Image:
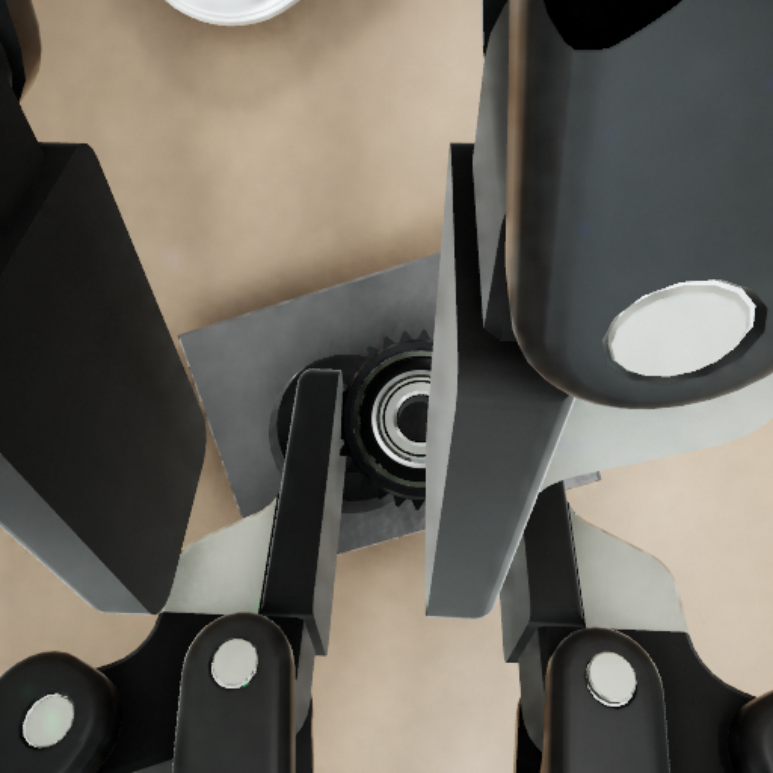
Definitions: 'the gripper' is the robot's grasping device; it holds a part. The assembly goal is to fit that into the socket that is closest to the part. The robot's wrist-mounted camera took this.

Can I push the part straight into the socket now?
No. Tilt the part's rear end 14 degrees down in the image, pivoting on its leading end. Shift the part 12.9 mm left and 3.3 mm down in the image. Then slide it straight in.
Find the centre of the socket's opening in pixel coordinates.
[349, 435]
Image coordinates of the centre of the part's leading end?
[419, 422]
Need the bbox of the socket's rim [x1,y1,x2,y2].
[269, 355, 429, 512]
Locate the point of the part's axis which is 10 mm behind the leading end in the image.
[420, 419]
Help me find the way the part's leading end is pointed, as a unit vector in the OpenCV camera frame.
[0.03, 0.12, 0.99]
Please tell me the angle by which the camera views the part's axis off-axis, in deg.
4 degrees
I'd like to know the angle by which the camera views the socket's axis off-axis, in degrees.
13 degrees
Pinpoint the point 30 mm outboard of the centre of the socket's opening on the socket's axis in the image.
[329, 480]
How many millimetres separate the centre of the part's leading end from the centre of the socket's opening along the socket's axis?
Hard to tell from nearly end-on: probably 0 to 8 mm. A look from the side would settle it.
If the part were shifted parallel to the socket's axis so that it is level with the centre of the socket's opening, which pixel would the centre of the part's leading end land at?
[418, 417]
